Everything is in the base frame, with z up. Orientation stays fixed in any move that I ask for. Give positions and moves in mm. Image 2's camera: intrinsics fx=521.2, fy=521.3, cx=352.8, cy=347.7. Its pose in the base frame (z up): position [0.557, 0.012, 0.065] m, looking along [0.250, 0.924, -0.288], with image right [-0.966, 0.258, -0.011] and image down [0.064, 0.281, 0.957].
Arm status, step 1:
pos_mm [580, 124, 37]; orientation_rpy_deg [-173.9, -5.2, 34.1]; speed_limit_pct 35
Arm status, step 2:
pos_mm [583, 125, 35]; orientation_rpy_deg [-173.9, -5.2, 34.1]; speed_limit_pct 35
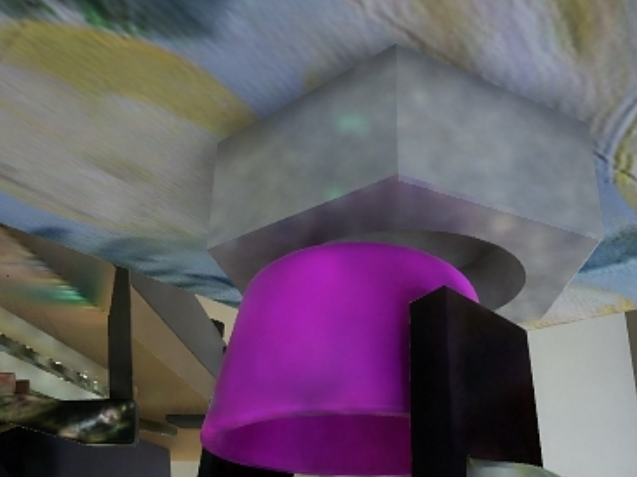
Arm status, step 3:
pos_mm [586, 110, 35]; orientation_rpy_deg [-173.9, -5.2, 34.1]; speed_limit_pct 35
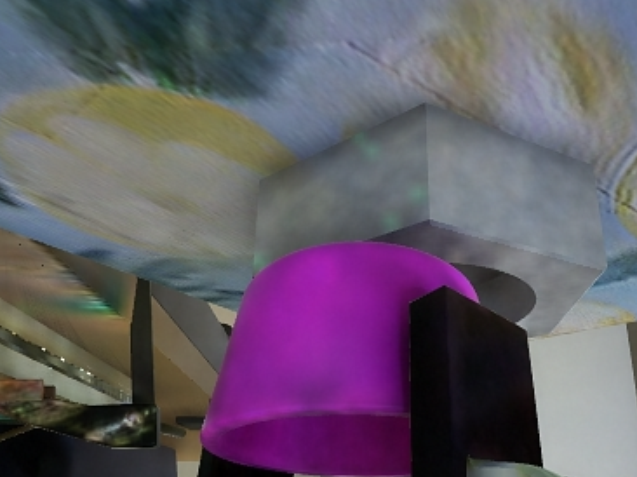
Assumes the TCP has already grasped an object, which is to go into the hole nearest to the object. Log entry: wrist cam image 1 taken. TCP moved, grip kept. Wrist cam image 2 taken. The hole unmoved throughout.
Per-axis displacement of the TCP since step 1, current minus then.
[6, -14, -2]

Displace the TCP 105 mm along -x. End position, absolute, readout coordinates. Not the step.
[481, 110, 35]
